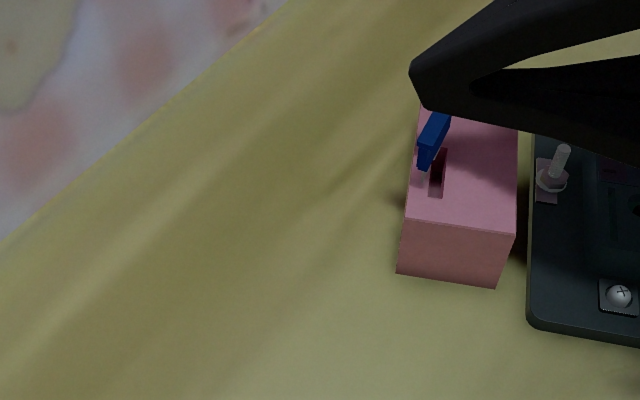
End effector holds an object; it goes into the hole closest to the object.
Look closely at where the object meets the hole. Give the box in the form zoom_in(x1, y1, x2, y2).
zoom_in(370, 110, 490, 230)
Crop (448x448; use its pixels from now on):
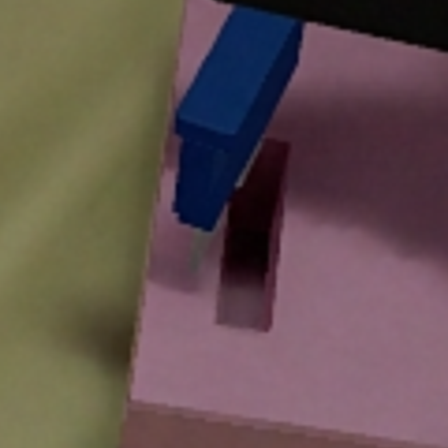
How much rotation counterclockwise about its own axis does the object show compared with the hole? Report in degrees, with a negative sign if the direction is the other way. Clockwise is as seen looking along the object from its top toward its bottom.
-15
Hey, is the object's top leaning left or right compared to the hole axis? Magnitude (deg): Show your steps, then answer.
Bottom at [225, 206]
10 mm back along its center line: [239, 115]
If it were straight, that would be at [243, 116]
The difference has a component of 3.4 px left
At about 14.1 px/mm, that's 3.4 / 14.1 = 0.2 mm
Its top leans asin(0.2 / 10) = 1° that way, so its bottom points right
Final answer: 1 degree left
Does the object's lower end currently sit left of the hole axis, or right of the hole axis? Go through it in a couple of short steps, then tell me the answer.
Bottom at [225, 206], hole at [253, 230]
Gap along the axis ≈ 0.1 mm
Pushed straight in, it lands at [225, 207]
Its miss has a component of 32.1 px left
Scale that way ≈ 13.58 px/mm
Offset = 32.1 / 13.58 = 2.4 mm
Final answer: Left
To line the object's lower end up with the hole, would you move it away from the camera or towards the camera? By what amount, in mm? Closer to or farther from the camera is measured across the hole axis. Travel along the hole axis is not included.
1.7 mm towards
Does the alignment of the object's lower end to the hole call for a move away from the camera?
No
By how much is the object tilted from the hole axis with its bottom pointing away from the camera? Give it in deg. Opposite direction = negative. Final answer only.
0
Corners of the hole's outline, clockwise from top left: [237, 134], [291, 141], [271, 332], [213, 324]
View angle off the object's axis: 41 degrees
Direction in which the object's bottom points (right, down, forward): [0.02, 0.61, 0.79]
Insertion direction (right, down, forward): [0.00, 0.61, 0.79]
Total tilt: 1 degree
